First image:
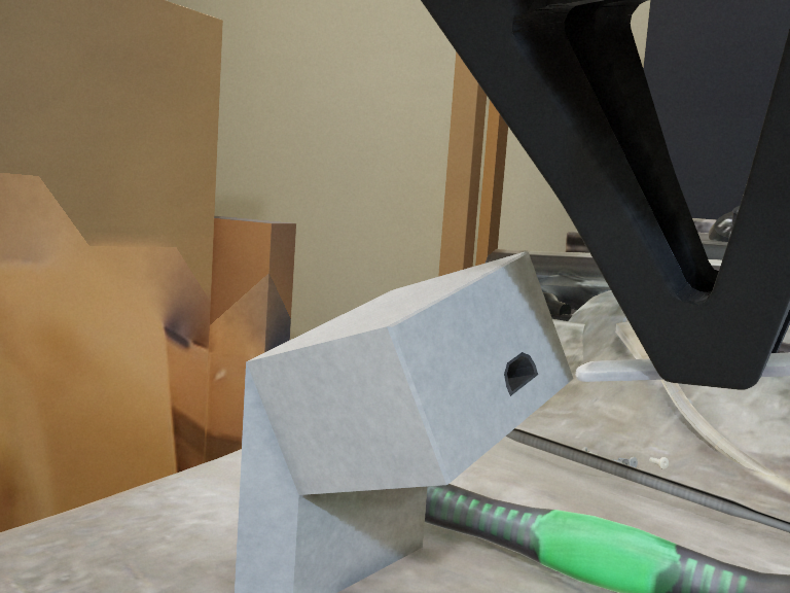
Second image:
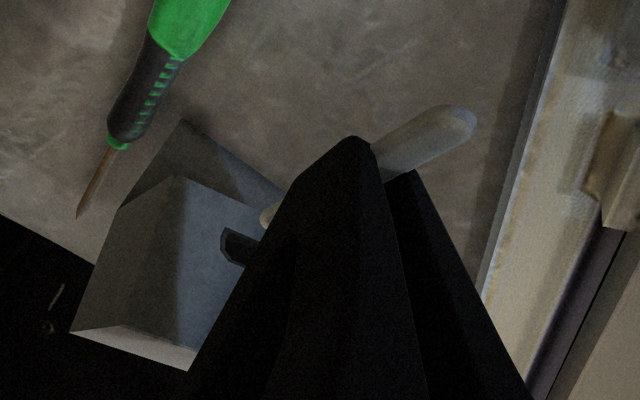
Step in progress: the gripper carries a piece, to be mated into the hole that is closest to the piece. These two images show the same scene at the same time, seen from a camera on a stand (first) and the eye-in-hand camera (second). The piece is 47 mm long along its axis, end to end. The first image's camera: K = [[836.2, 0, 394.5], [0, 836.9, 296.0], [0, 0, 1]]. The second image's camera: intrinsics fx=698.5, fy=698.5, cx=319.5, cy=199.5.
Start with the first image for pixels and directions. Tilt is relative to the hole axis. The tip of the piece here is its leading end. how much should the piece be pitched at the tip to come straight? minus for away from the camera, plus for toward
-3°
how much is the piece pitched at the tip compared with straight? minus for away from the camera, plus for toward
+3°
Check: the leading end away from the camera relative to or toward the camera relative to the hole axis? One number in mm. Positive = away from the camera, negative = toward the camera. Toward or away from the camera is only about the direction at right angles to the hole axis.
2.1
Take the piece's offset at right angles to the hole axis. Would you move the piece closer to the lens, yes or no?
Yes
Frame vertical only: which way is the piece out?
Toward the bottom
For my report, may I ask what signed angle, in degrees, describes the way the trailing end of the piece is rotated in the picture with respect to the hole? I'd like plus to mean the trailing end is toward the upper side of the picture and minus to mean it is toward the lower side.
-7°
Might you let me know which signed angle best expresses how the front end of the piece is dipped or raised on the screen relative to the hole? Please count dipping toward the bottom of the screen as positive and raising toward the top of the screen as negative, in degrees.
-7°
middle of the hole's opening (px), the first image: (519, 371)
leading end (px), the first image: (576, 370)
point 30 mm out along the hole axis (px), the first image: (672, 344)
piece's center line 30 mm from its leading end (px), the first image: (751, 363)
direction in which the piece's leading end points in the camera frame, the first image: [-0.76, 0.09, 0.64]
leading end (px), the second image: (268, 228)
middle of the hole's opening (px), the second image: (246, 252)
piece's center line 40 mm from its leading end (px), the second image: (427, 139)
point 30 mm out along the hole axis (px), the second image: (336, 225)
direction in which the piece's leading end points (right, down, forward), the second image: [-0.53, 0.30, 0.79]
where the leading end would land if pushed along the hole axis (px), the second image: (241, 238)
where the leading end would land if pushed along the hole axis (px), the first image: (527, 378)
